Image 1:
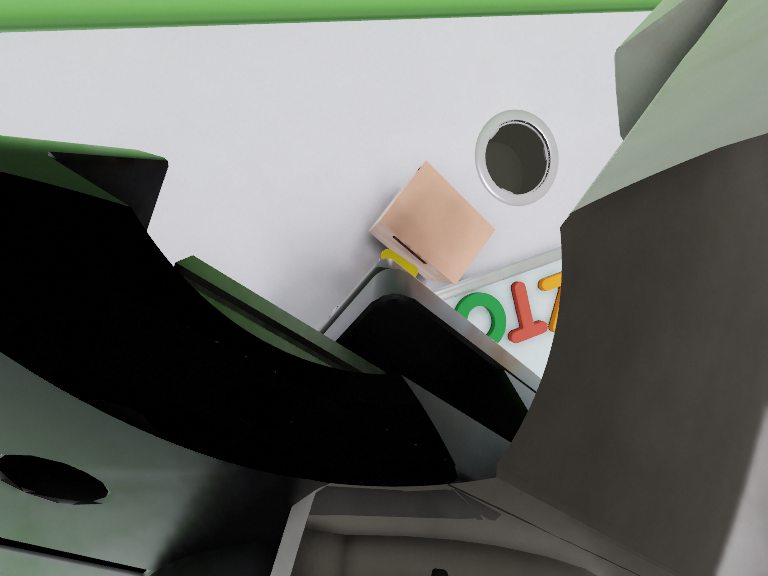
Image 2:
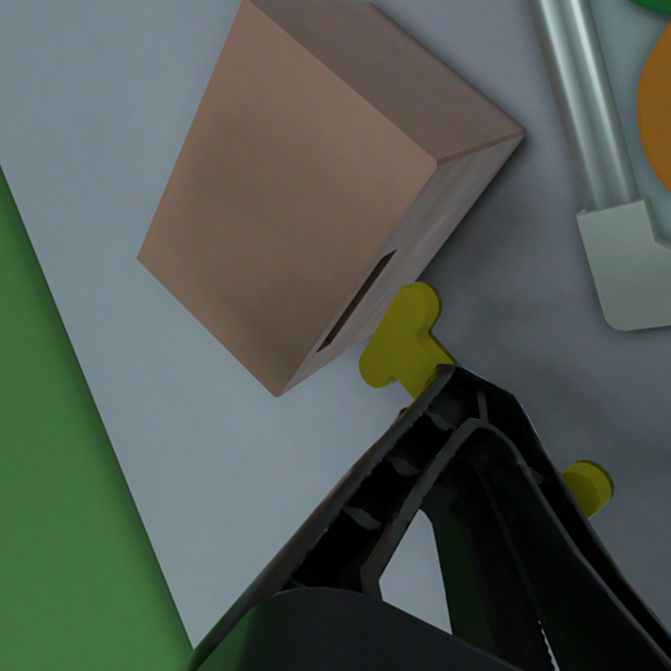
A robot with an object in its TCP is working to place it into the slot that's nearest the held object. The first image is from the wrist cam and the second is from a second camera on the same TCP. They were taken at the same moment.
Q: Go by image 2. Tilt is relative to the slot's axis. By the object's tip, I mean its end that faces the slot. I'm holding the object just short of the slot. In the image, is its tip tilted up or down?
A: Up
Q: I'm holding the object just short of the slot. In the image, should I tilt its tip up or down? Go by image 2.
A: Down
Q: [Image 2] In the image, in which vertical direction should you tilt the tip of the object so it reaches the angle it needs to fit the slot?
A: Down
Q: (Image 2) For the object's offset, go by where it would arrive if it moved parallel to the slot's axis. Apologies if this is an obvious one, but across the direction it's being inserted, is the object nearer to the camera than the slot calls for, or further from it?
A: further
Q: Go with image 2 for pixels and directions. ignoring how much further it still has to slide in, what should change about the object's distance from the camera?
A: make it closer
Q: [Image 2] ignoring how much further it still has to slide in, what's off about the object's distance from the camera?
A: it's too far
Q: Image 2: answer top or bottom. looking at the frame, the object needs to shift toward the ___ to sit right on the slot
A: bottom
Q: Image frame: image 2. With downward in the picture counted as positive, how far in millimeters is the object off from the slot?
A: -1.3 mm
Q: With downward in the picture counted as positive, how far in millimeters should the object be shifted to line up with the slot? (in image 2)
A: +1.3 mm
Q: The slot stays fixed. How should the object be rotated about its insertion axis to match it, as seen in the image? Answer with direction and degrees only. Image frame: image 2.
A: clockwise 7 degrees
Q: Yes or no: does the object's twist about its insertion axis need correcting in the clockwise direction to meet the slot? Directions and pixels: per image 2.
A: Yes
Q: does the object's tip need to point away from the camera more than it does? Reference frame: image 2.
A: no
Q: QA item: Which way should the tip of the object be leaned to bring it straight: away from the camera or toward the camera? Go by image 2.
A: The tip should be leaned 10° toward the camera.
